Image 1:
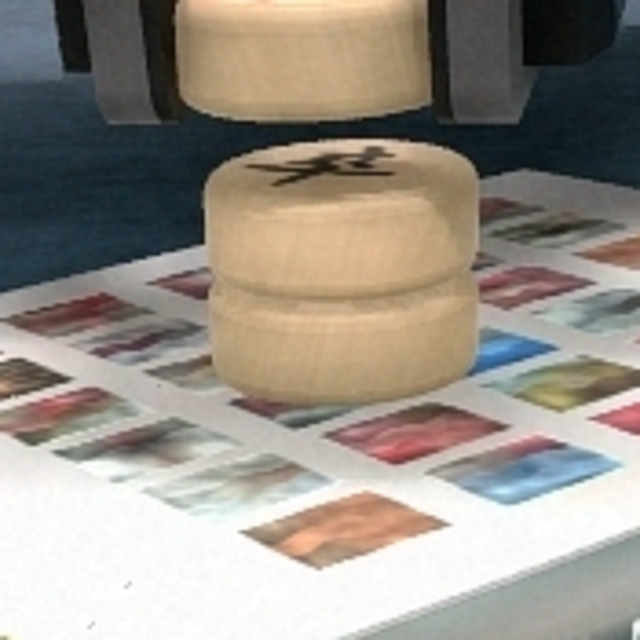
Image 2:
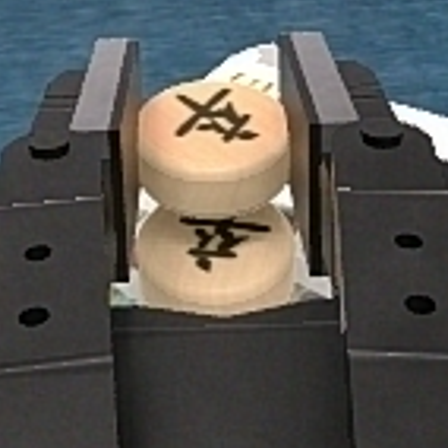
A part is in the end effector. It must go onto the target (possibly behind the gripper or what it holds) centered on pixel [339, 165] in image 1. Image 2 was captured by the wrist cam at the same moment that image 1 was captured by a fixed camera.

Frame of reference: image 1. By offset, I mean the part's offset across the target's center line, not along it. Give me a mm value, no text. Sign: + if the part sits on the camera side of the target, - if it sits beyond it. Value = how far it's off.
5.8
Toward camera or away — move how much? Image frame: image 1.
5.8 mm away from the camera.
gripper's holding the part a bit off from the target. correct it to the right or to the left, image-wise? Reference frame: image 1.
to the right
